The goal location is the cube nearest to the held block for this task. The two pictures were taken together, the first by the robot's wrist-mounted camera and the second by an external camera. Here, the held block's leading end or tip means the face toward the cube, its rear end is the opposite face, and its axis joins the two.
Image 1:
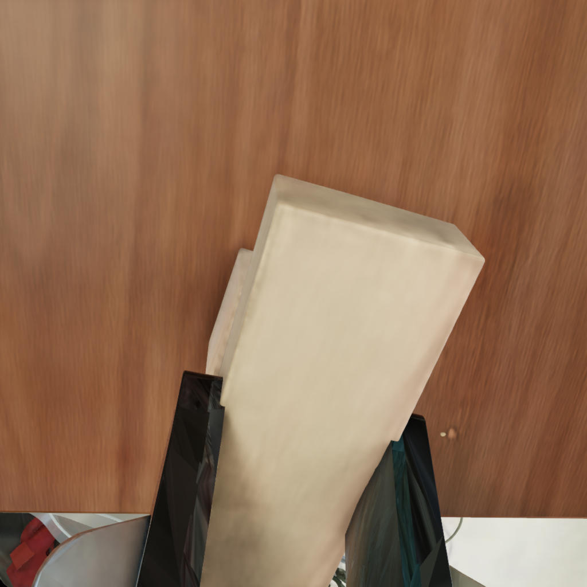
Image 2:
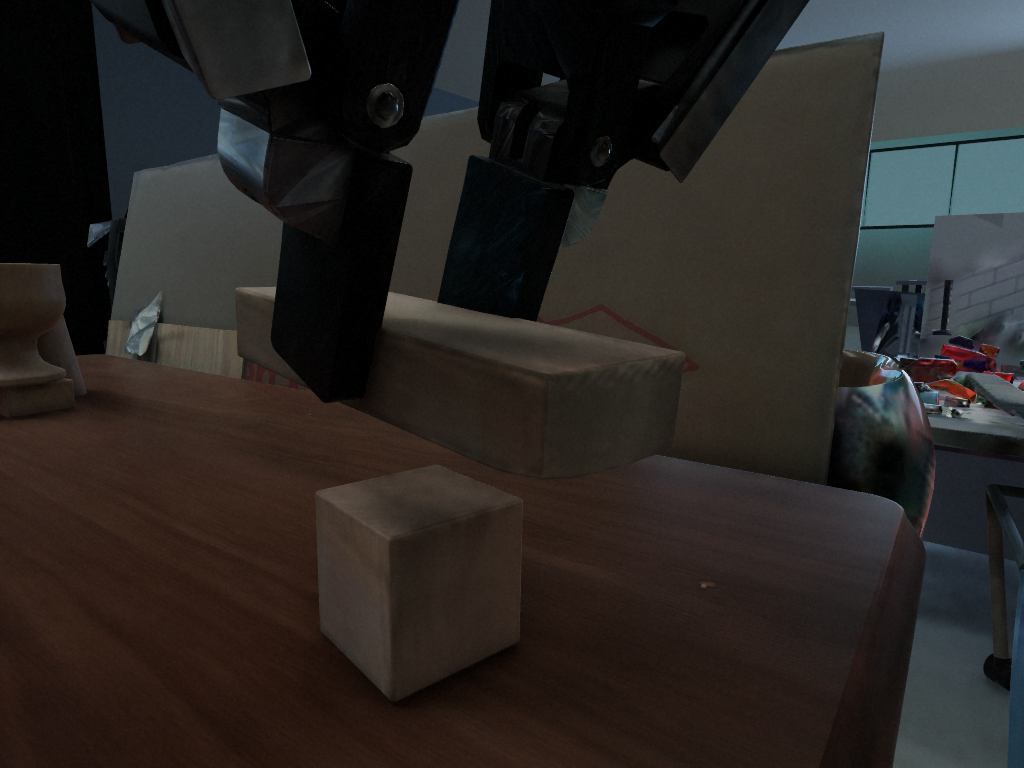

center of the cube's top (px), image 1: (282, 367)
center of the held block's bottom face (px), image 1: (286, 421)
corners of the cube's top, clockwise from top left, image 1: (239, 289), (368, 327), (320, 436), (199, 406)
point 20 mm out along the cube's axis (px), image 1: (289, 422)
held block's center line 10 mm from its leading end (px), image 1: (288, 459)
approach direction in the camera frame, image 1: [-0.09, -0.38, 0.92]
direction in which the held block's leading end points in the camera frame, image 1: [-0.05, -0.46, 0.89]
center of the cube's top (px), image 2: (417, 494)
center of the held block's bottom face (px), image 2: (415, 394)
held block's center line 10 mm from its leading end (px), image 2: (417, 340)
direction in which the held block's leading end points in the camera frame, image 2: [-0.06, 0.97, 0.24]
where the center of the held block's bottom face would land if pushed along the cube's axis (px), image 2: (417, 495)
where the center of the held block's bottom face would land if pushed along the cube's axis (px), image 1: (279, 369)
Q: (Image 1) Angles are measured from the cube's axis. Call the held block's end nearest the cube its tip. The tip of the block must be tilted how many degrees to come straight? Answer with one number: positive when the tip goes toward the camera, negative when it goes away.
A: -4°
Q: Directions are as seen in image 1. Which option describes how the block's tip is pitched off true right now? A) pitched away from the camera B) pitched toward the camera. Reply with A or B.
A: B
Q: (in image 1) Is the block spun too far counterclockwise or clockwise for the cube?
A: Counterclockwise
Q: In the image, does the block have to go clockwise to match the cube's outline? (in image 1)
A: Yes.
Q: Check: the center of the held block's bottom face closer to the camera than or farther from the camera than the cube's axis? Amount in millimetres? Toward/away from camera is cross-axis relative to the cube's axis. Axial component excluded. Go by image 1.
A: farther, 0.3 mm
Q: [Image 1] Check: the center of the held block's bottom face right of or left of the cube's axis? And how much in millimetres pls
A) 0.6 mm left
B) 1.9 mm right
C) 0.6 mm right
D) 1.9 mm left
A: A
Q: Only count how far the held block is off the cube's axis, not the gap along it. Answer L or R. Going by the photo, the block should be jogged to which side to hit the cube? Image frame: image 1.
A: R
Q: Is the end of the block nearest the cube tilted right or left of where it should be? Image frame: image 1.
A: right
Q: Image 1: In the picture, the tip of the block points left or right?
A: right
